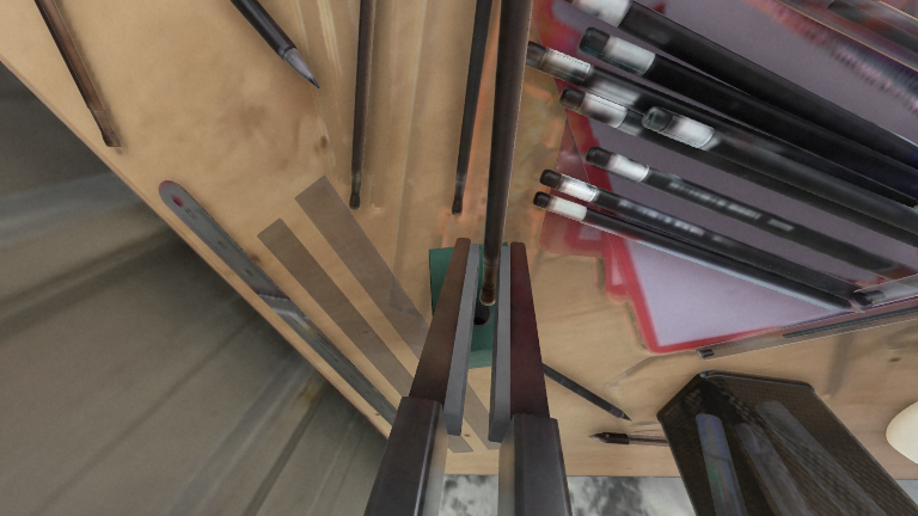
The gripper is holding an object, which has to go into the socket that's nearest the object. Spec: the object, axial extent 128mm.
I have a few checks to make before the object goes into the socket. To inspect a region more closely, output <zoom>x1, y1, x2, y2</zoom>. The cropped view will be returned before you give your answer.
<zoom>400, 230, 530, 360</zoom>
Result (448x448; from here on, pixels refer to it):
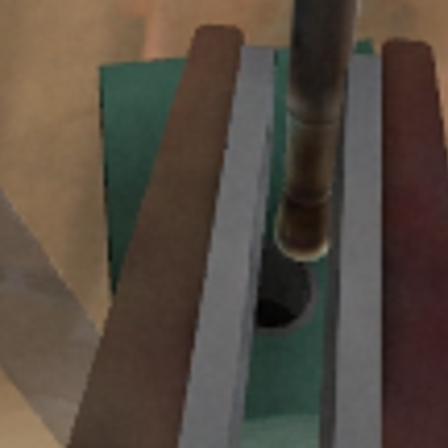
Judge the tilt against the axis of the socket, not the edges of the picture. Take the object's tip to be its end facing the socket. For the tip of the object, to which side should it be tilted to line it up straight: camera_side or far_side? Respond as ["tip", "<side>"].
["tip", "far_side"]
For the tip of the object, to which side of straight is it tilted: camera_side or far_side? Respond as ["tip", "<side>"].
["tip", "camera_side"]
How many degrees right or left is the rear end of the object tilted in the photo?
3° left.
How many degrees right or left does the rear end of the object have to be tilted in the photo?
3° right.
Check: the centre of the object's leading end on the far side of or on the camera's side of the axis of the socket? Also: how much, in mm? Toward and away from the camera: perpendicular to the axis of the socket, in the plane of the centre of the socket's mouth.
2.3 mm to the far side
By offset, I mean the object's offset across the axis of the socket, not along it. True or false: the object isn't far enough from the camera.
False
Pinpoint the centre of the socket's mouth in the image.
[270, 287]
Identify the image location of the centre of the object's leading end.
[302, 239]
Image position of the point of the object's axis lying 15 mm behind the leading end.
[313, 136]
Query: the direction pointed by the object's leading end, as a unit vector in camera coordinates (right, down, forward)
[0.01, 0.76, 0.65]
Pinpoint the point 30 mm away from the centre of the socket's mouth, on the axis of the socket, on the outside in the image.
[285, 166]
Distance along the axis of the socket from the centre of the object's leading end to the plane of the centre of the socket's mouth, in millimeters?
9.7 mm
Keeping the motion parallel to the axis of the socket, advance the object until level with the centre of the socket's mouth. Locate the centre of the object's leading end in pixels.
[296, 272]
